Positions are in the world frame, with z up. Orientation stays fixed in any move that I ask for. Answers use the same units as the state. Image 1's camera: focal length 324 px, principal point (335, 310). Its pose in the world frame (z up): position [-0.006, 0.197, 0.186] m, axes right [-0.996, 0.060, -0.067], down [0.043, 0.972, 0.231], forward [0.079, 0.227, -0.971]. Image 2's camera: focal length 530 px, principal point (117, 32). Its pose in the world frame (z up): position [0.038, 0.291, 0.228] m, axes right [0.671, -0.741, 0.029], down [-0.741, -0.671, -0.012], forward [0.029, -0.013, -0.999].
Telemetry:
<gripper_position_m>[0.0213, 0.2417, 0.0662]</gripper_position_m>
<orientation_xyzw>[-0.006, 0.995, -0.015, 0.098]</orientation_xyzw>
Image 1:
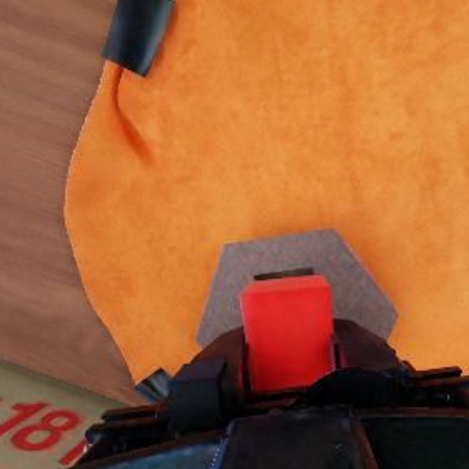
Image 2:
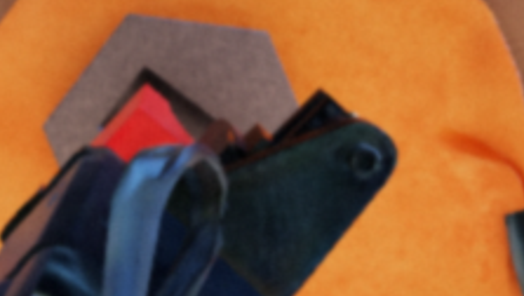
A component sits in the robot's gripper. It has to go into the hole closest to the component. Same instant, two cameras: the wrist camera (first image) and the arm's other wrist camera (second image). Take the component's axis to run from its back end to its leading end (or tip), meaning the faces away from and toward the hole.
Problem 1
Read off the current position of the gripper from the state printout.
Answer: [0.0213, 0.2417, 0.0662]

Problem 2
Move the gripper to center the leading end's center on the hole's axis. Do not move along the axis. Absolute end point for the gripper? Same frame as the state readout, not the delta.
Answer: [0.0271, 0.2418, 0.0662]
